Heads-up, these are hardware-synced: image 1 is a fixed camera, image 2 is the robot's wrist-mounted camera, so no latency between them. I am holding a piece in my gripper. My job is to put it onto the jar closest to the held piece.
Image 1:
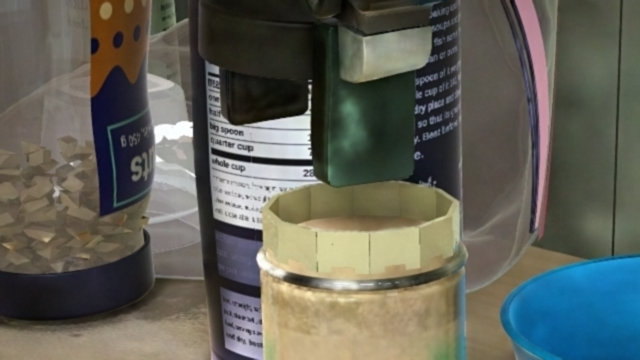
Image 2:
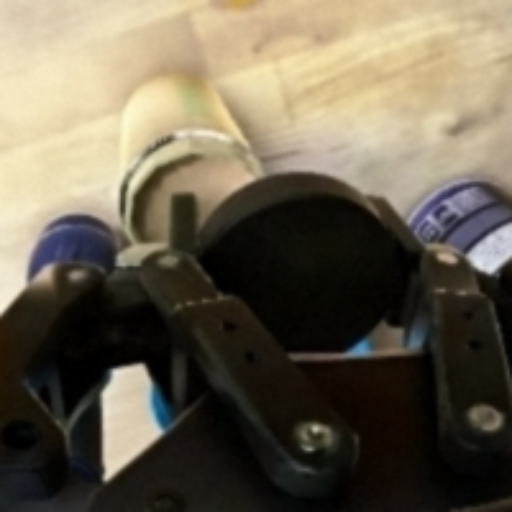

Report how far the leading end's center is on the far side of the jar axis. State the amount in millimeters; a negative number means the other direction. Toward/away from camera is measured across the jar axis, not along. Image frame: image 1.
16.8

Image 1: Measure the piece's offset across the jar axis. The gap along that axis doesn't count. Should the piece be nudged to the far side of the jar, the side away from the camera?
No

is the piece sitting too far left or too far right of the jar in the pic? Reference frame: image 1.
too far left

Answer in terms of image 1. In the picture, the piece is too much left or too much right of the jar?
Too much left

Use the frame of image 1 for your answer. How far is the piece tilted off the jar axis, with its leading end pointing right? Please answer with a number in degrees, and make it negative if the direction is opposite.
-2.5

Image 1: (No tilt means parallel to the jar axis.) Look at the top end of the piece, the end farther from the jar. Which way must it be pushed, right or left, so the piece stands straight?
Left

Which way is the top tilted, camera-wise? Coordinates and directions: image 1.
Toward the camera.

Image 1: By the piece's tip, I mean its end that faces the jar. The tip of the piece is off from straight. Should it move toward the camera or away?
toward

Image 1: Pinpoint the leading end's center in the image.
(308, 53)

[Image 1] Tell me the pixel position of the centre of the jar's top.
(360, 205)

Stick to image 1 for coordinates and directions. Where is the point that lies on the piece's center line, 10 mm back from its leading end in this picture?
(308, 11)

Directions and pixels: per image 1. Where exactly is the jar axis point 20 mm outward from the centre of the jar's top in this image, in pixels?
(359, 118)

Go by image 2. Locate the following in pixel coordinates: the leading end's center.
(291, 262)

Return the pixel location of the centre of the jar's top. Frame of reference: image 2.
(198, 218)

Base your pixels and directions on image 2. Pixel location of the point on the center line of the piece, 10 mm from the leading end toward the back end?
(297, 284)

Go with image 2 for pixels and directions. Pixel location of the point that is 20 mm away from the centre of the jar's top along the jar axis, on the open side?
(206, 252)

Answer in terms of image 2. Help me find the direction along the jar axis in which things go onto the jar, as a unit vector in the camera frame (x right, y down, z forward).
[-0.10, -0.39, 0.92]

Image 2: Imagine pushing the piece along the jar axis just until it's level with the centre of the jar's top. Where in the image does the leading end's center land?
(265, 208)

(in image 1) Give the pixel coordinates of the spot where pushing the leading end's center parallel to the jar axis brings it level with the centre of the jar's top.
(311, 186)
